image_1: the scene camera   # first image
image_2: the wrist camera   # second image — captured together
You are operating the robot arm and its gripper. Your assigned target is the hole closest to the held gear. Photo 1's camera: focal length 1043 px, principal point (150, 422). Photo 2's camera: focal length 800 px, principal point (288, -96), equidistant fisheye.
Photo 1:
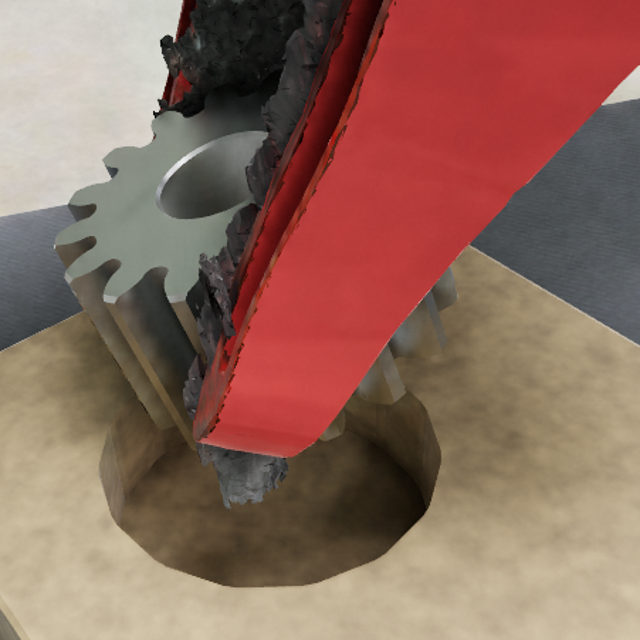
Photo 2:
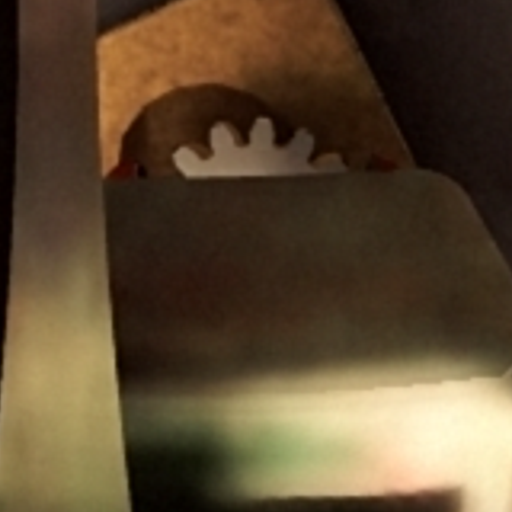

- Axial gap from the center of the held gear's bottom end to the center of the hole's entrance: 8.8 mm
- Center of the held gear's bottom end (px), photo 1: (291, 333)
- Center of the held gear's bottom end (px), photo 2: (258, 215)

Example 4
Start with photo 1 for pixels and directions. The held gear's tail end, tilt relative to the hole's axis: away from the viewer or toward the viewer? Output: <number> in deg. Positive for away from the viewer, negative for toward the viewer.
0
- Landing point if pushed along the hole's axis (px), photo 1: (292, 383)
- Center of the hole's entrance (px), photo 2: (210, 174)
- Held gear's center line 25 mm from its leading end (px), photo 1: (219, 175)
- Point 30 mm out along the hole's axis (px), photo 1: (252, 255)
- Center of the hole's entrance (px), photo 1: (266, 450)

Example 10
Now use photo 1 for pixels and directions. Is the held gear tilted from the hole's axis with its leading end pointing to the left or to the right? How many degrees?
Right, 17 degrees

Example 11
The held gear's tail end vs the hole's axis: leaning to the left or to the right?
Left

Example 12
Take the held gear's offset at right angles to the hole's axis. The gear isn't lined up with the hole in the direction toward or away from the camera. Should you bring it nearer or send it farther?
Nearer

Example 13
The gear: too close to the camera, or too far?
Too far
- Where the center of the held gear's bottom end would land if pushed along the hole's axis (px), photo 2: (261, 200)
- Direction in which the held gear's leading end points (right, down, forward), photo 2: [-0.01, 0.27, 0.96]

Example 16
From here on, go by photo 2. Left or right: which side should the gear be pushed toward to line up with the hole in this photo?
left

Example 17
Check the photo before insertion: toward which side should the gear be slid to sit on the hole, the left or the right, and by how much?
The left, 12.4 mm
